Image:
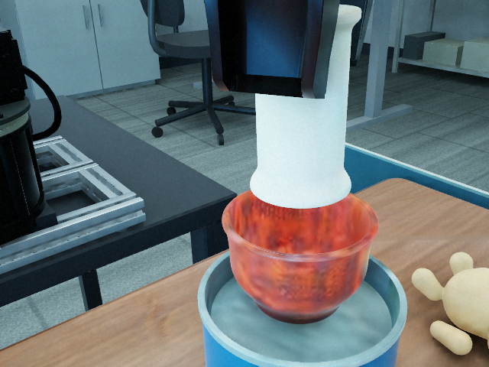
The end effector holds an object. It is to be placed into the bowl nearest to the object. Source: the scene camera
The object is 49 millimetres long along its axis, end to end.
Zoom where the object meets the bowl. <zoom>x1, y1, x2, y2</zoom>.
<zoom>150, 80, 430, 360</zoom>
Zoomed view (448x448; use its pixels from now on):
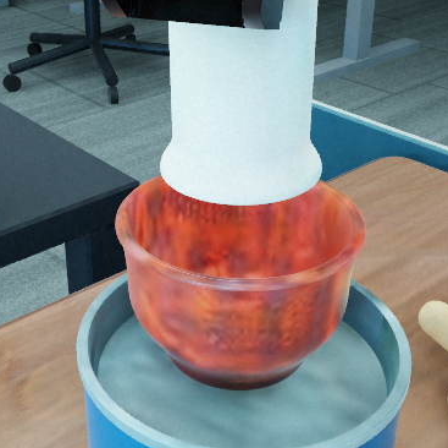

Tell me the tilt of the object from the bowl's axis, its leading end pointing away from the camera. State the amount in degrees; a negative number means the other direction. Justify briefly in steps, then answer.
If it were straight, the object would be seen about 64° from end-on
It's seen about 65° from end-on
Its rear end leans 65 - 64 = 1° away from the camera, so its leading end points towards the camera
Answer: -1

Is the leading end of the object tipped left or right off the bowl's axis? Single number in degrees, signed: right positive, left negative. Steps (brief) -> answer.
Leading end at (240, 168)
20 mm back along its center line: (241, 63)
If it were straight, that would be at (243, 64)
The difference has a component of 1.9 px left
At about 5.82 px/mm, that's 1.9 / 5.82 = 0.3 mm
Its rear end leans asin(0.3 / 20) = 1° that way, so its leading end points right
Answer: 1
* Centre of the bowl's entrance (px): (238, 214)
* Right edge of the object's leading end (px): (321, 169)
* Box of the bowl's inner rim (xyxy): [127, 165, 352, 275]
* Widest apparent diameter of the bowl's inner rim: 225 px
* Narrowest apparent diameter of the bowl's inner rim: 110 px
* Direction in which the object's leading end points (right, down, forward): [0.04, 0.91, 0.42]
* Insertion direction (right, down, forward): [0.02, 0.90, 0.43]

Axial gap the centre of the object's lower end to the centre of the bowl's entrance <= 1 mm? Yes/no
No
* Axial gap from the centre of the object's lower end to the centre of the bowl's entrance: 10.0 mm
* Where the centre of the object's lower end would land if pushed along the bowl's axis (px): (238, 216)
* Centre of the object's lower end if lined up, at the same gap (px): (240, 166)
